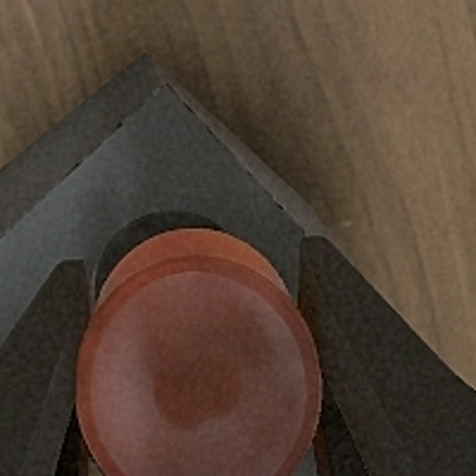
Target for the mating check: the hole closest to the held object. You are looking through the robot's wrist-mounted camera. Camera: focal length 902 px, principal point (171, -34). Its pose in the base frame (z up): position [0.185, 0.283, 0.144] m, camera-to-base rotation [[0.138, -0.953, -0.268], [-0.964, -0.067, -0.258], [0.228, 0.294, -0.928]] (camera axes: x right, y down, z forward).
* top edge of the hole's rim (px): (172, 210)
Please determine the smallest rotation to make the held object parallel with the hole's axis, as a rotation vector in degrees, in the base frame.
[0, 1, -1]
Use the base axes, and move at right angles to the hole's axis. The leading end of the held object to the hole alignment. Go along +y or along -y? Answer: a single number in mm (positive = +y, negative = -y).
2.5
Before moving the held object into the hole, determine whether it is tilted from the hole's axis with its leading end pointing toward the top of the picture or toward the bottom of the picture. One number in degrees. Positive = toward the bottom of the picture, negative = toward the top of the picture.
-2
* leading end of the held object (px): (194, 333)
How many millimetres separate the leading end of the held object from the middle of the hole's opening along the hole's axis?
Hard to tell when looking along the axis: probably 24 to 41 mm. A look from the side would help.
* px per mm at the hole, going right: 5.9
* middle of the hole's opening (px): (172, 296)
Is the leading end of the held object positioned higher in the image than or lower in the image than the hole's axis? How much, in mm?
0.3 mm higher
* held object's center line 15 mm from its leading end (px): (196, 362)
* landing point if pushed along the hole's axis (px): (188, 294)
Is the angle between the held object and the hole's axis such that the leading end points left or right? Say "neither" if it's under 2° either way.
neither
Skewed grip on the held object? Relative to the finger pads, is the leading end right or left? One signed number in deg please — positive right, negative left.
0
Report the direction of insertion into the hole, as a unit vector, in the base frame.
[-0.46, -0.26, -0.85]
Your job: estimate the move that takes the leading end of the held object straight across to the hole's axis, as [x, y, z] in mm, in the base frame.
[-0.6, 2.5, -0.4]
